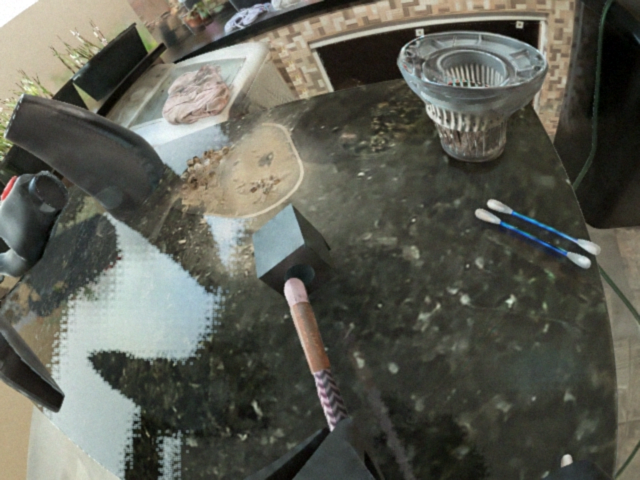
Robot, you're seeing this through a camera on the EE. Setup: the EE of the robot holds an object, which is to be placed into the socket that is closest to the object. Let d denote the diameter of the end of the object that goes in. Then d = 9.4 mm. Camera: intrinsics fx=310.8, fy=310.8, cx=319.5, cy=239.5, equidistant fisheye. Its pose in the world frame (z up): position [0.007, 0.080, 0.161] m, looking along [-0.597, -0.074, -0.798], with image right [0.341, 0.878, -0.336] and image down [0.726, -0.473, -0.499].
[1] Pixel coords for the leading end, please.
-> [291, 279]

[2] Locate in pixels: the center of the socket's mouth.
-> [299, 276]

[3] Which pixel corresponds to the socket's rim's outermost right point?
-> [314, 272]

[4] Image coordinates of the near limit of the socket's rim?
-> [296, 264]

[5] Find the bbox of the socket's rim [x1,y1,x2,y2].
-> [284, 264, 314, 287]

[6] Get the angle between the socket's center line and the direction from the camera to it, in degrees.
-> 43°

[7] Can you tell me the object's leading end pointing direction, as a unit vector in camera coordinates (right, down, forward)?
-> [-0.30, -0.68, 0.67]

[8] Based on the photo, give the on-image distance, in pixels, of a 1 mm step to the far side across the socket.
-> 1.5

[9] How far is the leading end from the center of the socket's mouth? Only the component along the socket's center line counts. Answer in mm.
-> 3.6 mm

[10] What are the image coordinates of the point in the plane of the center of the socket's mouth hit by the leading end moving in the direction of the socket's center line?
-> [290, 274]

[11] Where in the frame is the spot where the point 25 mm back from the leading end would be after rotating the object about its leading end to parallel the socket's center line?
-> [302, 320]

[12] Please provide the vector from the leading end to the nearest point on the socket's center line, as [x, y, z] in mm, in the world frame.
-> [0.9, 3.1, -3.5]

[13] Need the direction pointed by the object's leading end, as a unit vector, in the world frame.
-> [-1.00, 0.02, -0.09]

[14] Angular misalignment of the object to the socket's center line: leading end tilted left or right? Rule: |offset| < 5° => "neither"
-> neither

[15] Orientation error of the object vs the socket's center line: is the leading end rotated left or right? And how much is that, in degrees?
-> left, 2°

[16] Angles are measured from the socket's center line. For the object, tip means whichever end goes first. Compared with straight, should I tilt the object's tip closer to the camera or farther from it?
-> Farther from the camera.

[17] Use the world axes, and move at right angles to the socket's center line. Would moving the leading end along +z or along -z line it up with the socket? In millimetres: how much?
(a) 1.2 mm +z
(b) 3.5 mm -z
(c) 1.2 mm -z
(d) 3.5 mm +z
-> b

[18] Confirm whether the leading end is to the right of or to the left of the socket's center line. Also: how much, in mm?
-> left, 4.0 mm

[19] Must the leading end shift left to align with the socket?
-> no

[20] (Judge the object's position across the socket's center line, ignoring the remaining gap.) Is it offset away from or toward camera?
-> Toward

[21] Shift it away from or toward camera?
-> Away

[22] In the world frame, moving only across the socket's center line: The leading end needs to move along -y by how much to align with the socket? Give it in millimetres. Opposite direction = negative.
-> -3.1

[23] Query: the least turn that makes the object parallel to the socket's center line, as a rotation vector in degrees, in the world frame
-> [0, -10, 1]

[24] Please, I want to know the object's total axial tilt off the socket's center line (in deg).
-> 10°
